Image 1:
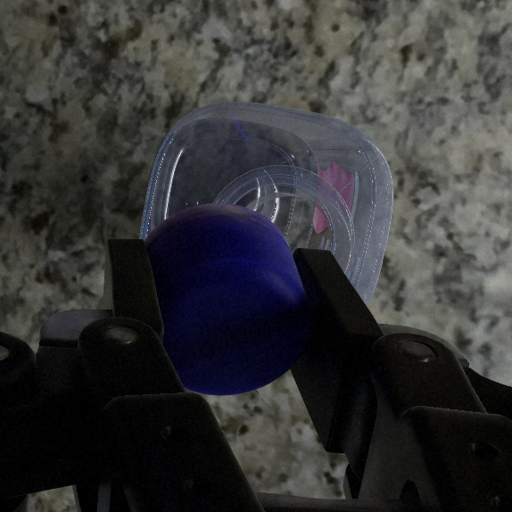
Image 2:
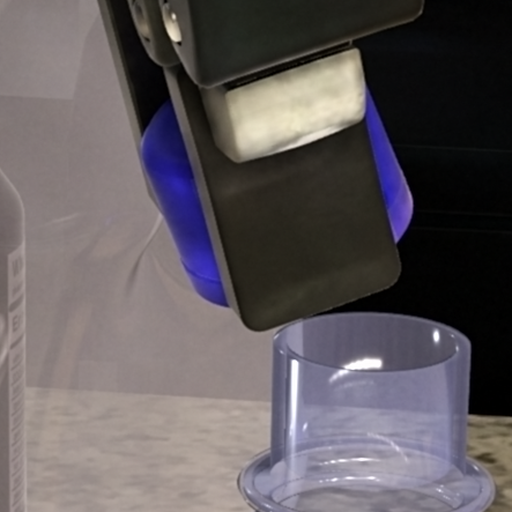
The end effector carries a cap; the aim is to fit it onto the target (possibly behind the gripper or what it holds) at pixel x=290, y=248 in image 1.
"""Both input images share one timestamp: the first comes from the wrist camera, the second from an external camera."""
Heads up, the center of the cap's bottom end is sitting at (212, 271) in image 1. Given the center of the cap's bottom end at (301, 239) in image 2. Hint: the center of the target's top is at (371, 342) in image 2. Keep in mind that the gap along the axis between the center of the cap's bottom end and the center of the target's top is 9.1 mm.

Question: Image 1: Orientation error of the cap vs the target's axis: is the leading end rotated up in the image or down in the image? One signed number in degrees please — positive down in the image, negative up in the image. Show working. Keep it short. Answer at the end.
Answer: Leading end at (212, 271)
20 mm back along its center line: (226, 332)
If it were straight, that would be at (218, 287)
The difference has a component of 46.5 px down in the image
At about 5.62 px/mm, that's 46.5 / 5.62 = 8.3 mm
Its tail end leans asin(8.3 / 20) = 25° that way, so its leading end points up in the image
So: -25

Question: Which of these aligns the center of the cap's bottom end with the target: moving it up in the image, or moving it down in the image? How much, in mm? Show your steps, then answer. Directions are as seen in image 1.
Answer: Leading end at (212, 271), target at (290, 248)
Gap along the axis ≈ 9.1 mm
Pushed straight on, it lands at (209, 264)
Its miss has a component of 17.2 px down in the image
Scale that way ≈ 4.81 px/mm
Offset = 17.2 / 4.81 = 3.6 mm
So: Up, 3.6 mm

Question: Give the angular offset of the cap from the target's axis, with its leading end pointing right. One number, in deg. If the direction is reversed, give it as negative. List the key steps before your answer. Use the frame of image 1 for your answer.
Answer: Leading end at (212, 271)
20 mm back along its center line: (226, 332)
If it were straight, that would be at (218, 287)
The difference has a component of 9.2 px right
At about 5.78 px/mm, that's 9.2 / 5.78 = 1.6 mm
Its tail end leans asin(1.6 / 20) = 5° that way, so its leading end points left
So: -5
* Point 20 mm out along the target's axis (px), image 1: (306, 261)
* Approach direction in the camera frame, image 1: [0.12, -0.09, 0.99]
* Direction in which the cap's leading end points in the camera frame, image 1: [0.03, -0.49, 0.87]
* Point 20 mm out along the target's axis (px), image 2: (377, 190)
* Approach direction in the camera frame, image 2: [-0.04, 0.94, 0.35]
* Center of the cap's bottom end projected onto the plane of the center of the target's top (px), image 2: (299, 306)

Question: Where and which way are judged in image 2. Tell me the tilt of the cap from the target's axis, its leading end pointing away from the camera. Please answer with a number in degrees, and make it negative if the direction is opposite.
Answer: 14

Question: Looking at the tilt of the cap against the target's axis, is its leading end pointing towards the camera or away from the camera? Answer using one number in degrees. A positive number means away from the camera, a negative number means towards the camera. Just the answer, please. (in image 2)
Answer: 14
